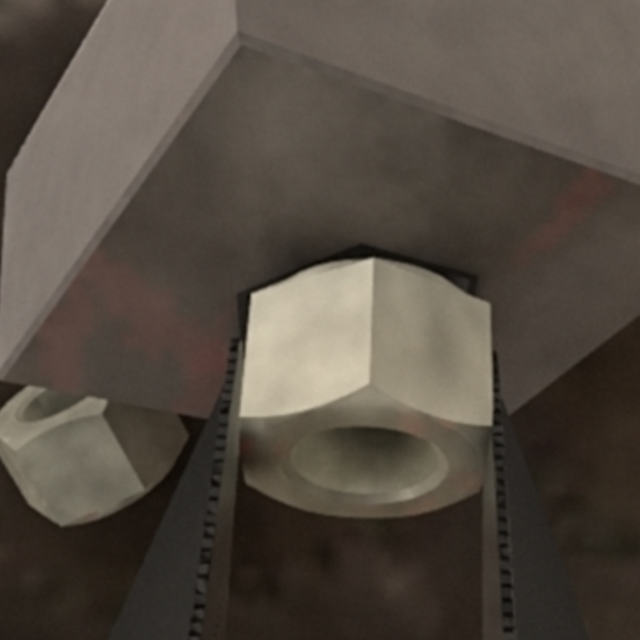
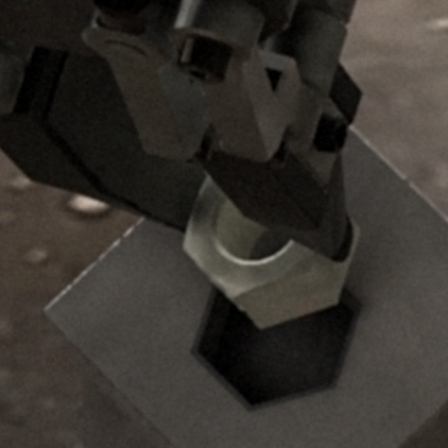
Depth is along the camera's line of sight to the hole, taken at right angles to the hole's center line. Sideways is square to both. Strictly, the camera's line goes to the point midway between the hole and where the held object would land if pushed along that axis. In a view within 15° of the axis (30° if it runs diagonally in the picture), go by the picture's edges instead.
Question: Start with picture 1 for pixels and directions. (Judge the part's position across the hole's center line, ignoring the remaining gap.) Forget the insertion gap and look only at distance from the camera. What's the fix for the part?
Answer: Move it away from the camera.
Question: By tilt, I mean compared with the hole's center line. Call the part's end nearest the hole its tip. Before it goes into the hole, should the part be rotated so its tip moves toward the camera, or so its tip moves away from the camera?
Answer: It should be rotated so its tip moves toward the camera.
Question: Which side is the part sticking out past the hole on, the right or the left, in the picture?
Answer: right
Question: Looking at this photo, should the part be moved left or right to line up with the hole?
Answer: It should be moved left.
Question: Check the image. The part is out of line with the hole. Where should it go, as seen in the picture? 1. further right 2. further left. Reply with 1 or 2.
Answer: 2
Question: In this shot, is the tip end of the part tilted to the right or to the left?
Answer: It's tilted to the right.
